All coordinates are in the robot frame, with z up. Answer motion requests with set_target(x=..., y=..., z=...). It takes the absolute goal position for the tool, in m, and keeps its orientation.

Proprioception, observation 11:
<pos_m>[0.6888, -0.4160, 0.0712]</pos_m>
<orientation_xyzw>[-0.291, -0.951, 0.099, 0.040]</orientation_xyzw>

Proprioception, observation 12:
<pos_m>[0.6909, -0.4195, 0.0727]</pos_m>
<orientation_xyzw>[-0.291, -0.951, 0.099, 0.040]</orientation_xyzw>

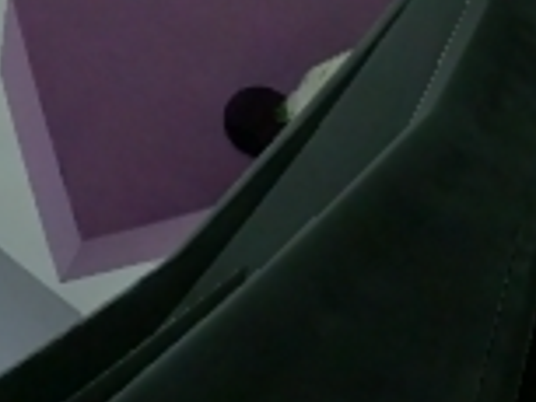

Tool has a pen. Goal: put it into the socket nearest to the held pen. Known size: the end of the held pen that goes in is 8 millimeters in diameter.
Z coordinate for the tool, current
0.0727

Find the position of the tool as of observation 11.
[0.6888, -0.4160, 0.0712]

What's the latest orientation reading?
[-0.291, -0.951, 0.099, 0.040]
